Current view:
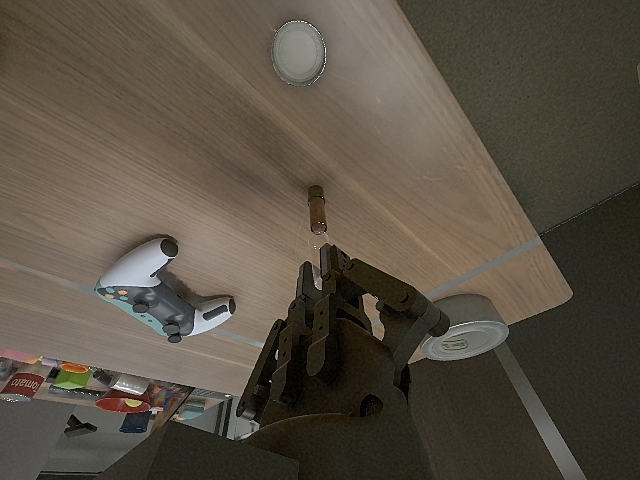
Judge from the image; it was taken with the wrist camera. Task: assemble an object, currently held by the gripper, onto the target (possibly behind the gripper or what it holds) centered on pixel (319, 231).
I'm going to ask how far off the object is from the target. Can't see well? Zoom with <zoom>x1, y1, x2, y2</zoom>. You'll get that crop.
<zoom>280, 190, 380, 290</zoom>
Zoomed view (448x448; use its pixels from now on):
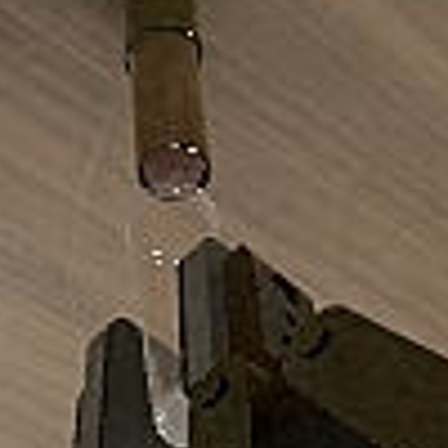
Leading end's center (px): (170, 219)
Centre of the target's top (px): (175, 183)
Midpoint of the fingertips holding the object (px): (191, 340)
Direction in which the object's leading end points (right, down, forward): [-0.12, -0.61, 0.78]
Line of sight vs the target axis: 41°
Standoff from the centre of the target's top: 3.8 mm
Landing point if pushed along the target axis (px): (169, 206)

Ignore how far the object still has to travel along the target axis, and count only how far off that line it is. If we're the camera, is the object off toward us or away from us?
away from us

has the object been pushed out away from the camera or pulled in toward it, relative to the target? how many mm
pushed out away from the camera, 5.9 mm

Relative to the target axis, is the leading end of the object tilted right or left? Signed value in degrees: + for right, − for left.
-4

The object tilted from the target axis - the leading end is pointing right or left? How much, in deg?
Left, 4°
